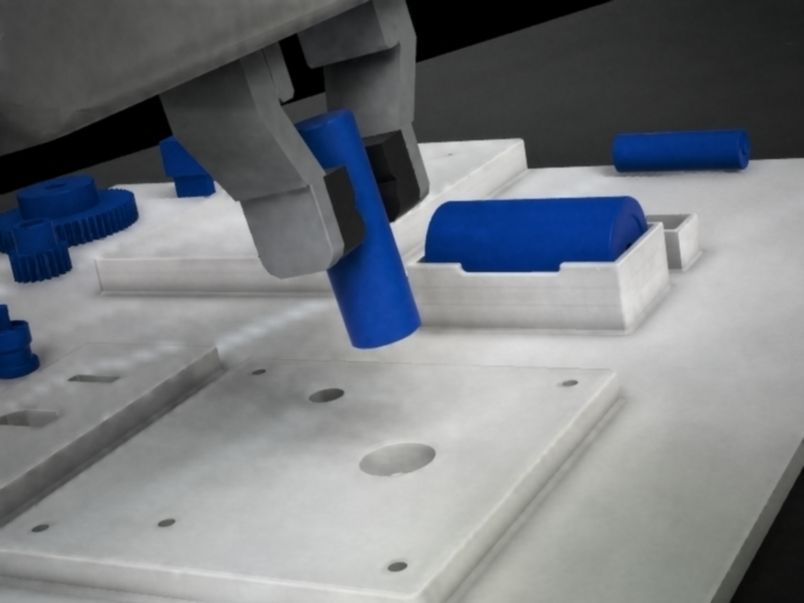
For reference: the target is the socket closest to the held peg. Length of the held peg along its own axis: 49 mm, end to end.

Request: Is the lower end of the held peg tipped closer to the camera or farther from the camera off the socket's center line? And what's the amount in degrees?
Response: closer, 3°

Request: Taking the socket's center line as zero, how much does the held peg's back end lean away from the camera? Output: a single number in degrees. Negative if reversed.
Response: 3

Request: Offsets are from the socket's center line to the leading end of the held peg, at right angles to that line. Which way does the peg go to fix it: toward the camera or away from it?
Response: Away from the camera, 1.0 mm.

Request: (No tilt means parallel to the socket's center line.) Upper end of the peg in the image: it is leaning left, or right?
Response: left

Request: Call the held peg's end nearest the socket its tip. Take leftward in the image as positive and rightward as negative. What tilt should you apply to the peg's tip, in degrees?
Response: 8°

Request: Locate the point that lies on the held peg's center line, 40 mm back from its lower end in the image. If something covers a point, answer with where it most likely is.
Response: (329, 161)

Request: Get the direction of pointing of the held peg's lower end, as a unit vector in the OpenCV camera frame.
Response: [0.30, 0.92, 0.25]

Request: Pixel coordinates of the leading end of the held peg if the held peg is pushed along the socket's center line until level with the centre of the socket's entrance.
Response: (408, 458)
